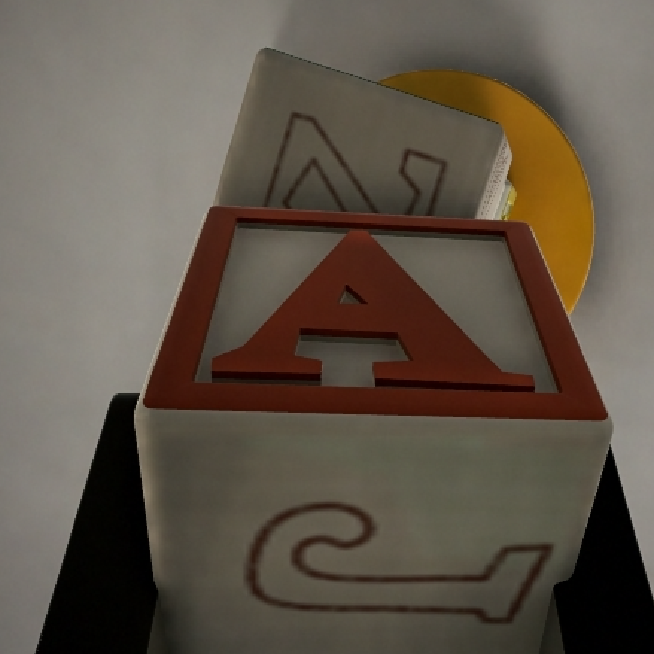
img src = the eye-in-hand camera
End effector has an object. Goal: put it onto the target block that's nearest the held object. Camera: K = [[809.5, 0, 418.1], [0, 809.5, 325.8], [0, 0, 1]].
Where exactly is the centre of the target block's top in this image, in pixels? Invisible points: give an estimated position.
[337, 212]
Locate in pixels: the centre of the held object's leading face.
[363, 344]
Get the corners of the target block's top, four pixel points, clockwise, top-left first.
[255, 41], [507, 122], [419, 380], [181, 294]
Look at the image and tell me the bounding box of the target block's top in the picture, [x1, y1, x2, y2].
[181, 41, 507, 380]
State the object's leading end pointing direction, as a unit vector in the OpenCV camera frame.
[-0.07, -0.54, 0.84]
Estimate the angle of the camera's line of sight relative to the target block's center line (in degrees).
14 deg
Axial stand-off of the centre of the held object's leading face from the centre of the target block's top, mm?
Hard to tell from nearly end-on: about 3 to 14 mm. A look from the side would help.
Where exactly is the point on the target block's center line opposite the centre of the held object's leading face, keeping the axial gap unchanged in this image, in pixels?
[310, 209]
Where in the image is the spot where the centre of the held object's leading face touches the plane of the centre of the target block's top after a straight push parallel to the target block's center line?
[384, 332]
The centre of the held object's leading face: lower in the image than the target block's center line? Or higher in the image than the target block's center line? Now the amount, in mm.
Lower, 14 mm
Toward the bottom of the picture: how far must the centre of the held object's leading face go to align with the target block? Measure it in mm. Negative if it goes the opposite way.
-14
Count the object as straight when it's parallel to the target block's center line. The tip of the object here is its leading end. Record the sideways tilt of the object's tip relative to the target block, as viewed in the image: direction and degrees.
Left, 12°
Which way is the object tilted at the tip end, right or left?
Left
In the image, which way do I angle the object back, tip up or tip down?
Tip down
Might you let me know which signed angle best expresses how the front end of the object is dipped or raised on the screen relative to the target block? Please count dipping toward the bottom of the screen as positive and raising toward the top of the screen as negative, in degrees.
-27°
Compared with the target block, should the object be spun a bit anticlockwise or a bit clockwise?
clockwise
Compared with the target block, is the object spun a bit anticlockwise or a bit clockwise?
anticlockwise
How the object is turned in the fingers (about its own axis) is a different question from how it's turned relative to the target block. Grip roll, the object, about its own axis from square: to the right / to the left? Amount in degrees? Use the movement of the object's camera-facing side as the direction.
Right, 2 deg
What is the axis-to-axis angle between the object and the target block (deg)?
29 deg
